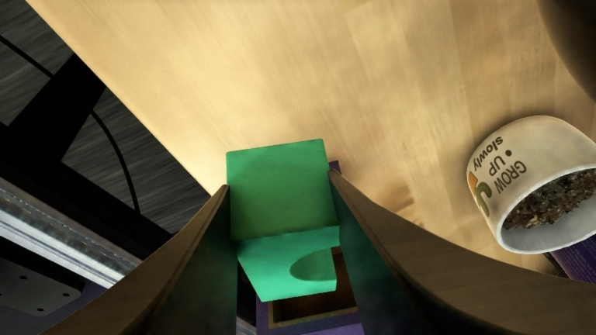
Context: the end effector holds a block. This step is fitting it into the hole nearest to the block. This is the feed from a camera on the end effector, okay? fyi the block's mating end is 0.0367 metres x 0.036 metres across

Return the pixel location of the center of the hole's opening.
(310,276)
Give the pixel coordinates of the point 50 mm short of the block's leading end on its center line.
(285,217)
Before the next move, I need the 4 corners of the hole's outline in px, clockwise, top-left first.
(270,252), (342,236), (358,306), (273,323)
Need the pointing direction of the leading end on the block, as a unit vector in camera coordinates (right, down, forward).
[0.06, 0.56, 0.82]
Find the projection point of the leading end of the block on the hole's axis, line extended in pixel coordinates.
(306,267)
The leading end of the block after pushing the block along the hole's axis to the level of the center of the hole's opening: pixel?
(298,270)
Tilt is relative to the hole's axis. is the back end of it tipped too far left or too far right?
right
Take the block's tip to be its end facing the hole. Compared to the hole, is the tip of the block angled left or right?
Left.
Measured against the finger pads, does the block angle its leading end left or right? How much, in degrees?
left, 1°
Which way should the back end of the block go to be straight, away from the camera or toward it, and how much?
Away from the camera, 16 degrees.
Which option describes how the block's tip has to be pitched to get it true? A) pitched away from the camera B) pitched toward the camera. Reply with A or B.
B
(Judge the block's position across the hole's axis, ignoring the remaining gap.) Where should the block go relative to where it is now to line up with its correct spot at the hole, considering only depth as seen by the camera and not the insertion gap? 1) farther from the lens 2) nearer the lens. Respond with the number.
2
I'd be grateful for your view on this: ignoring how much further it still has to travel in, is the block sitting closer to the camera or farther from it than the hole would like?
farther
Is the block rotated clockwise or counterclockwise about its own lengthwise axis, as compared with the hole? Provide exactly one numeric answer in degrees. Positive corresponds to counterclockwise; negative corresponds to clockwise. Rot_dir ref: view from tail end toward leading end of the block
1
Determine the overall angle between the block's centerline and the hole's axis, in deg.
17°
